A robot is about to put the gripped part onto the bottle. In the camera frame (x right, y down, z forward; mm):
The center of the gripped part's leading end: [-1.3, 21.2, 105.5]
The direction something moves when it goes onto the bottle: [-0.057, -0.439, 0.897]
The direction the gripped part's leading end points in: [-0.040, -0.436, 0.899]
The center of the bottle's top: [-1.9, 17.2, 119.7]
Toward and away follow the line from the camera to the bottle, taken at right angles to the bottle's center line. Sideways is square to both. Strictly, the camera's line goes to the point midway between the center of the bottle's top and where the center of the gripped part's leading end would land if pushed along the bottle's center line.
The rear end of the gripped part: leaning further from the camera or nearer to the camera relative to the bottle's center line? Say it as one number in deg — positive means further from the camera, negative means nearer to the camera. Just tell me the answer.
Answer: 0
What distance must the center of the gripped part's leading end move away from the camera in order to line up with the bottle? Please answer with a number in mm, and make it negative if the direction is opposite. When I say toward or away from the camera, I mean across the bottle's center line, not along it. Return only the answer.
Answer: 2.7
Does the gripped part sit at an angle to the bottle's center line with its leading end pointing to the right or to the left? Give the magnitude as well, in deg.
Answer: Right, 1°
